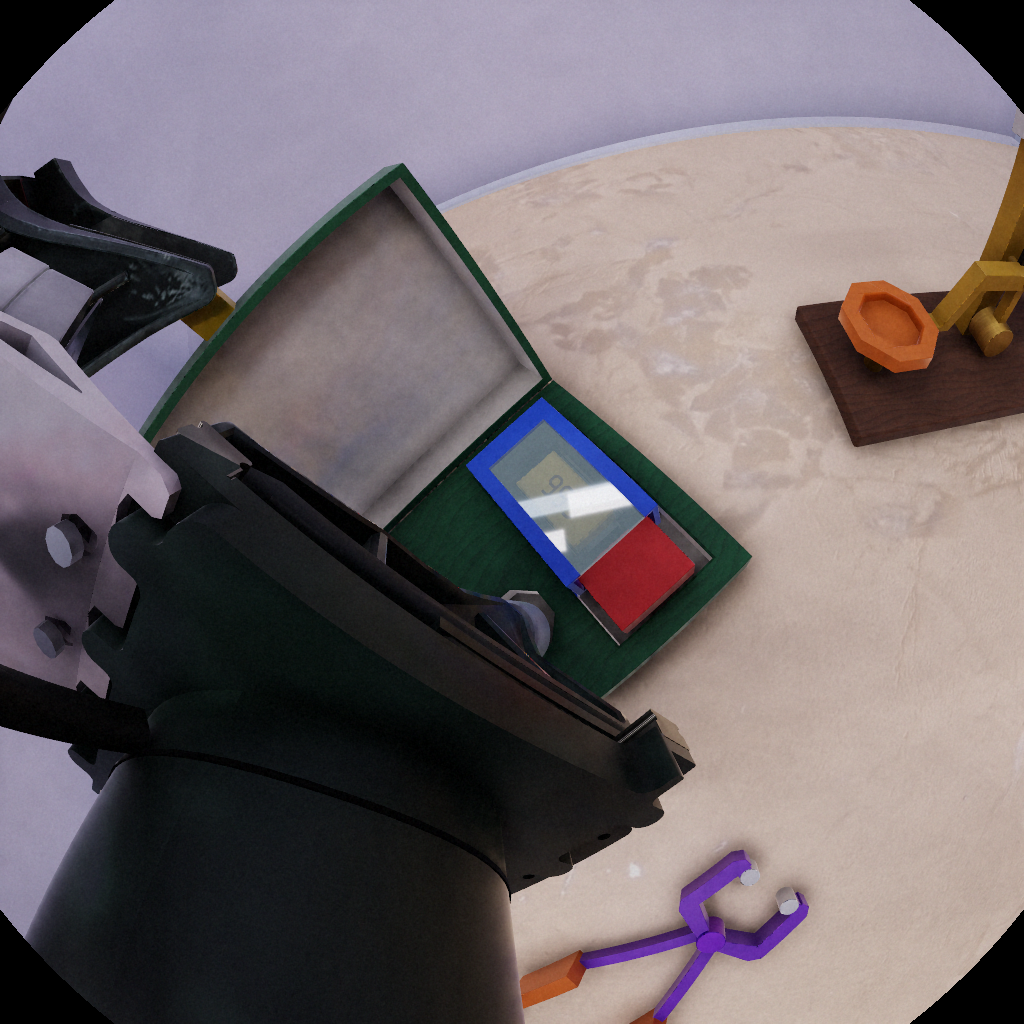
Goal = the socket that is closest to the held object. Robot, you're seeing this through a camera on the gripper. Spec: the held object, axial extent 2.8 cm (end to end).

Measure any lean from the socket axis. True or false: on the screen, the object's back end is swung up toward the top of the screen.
False

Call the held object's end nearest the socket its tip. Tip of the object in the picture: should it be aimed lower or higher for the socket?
lower

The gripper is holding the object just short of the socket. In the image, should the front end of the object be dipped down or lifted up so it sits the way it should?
down

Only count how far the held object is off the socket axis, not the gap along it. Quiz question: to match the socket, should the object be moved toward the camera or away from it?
Away from it

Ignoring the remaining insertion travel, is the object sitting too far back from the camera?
No.

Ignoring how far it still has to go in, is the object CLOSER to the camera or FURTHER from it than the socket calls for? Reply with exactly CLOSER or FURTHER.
CLOSER

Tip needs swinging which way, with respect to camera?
Away from the camera.

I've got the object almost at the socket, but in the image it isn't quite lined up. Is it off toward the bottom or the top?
bottom

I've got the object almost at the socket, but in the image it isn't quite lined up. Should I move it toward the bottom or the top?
top

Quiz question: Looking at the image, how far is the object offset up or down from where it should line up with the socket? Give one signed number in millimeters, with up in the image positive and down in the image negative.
-3.4 mm
